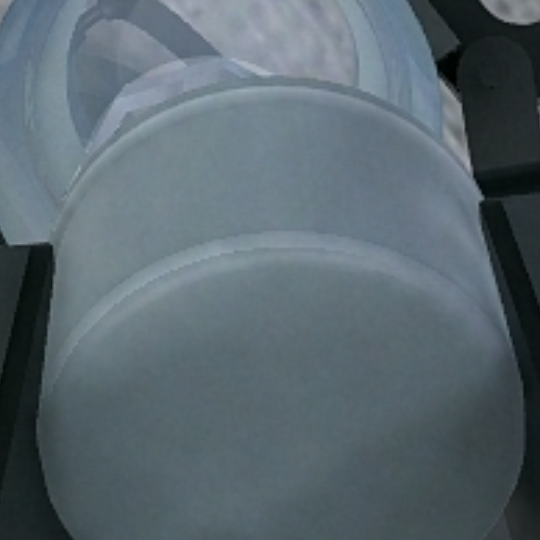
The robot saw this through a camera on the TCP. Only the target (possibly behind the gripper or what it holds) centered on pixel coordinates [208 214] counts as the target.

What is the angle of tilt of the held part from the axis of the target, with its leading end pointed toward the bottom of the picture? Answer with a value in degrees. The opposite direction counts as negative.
-20
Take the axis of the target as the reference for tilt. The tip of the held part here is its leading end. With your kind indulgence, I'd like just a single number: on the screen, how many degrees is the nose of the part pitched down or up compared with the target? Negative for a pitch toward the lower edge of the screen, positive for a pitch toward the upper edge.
+20°
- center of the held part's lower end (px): (272, 281)
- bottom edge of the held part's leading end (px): (269, 460)
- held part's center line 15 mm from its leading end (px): (279, 397)
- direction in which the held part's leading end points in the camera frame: [-0.03, -0.56, 0.83]
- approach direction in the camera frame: [-0.02, -0.24, 0.97]
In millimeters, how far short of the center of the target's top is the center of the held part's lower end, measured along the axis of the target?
Unclear from nearly end-on: roughly 21 to 38 mm. A look from the side would help.
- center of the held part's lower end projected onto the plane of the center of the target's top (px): (262, 214)
